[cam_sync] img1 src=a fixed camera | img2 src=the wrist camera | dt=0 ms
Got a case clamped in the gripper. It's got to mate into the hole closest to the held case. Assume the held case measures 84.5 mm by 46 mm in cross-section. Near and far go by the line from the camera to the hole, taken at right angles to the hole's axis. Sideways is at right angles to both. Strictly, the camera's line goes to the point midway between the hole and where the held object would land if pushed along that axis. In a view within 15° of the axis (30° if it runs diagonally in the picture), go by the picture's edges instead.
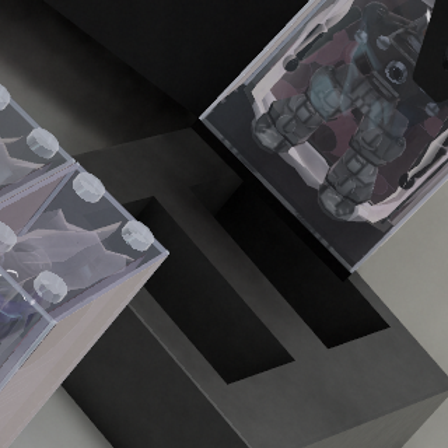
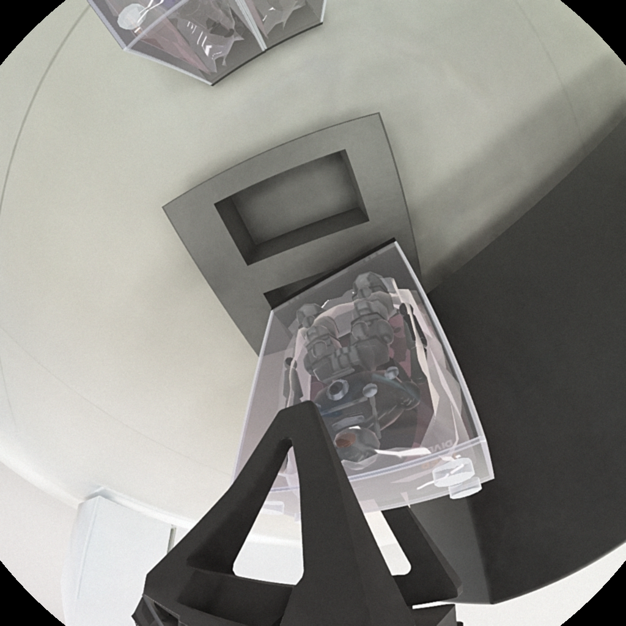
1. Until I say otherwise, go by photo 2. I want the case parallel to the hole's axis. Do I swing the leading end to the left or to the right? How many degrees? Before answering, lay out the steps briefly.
Leading end at (349, 300)
50 mm back along its center line: (355, 361)
If it were straight, that would be at (362, 360)
The difference has a component of 7.6 px to the left
At about 2.11 px/mm, that's 7.6 / 2.11 = 3.6 mm
Its rear end leans asin(3.6 / 50) = 4° that way, so its leading end points to the right
So: 4 degrees left

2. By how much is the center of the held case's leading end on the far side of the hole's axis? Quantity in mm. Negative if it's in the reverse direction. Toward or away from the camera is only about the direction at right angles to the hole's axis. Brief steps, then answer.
Photo 2: leading end at (349, 300), hole at (330, 300)
Photo 1: leading end at (289, 185), hole at (289, 257)
Let g be the gap along the axis, d the offset away from photo 2's camera, and s the offset to the right in photo 2
s ≈ 12.1 mm
In photo 2 it looks 1.9 mm out along the axis: 0.56 g + 0.83 d - 0.04 s = 1.9
In photo 1 it looks 21.4 mm out along the axis: 0.88 g + 0.43 d + 0.21 s = 21.4
Solving: g = 29.9 mm, d = -17.3 mm
So: -17.3

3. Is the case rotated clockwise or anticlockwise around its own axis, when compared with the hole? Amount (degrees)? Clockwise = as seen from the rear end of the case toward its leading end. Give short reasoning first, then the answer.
Across its leading end, its midline runs from (294, 329) to (411, 268)
Matched to the hole, that would run from (286, 318) to (415, 282)
So it's rolled about 13° anticlockwise
So: 13 degrees anticlockwise
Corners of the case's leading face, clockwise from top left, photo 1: (190, 126), (236, 90), (385, 241), (343, 282)
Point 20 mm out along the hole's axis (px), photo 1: (318, 223)
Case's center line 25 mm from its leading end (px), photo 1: (328, 145)
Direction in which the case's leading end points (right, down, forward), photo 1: [-0.61, 0.60, 0.51]
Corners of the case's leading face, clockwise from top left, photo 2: (272, 305), (394, 237), (424, 296), (313, 349)
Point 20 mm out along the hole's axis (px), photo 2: (333, 316)
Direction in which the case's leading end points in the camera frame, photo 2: [0.04, -0.60, 0.80]
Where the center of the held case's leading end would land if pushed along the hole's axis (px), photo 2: (343, 276)
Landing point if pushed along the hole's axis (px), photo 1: (245, 236)

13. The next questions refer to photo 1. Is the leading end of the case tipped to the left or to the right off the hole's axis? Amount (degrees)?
4 degrees left

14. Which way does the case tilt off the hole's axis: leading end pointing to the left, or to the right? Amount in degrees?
4 degrees left

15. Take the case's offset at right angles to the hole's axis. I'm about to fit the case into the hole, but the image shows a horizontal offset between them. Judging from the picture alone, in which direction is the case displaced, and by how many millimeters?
Left, 18.8 mm.

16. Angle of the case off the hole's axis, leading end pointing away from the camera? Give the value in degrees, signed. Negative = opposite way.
2
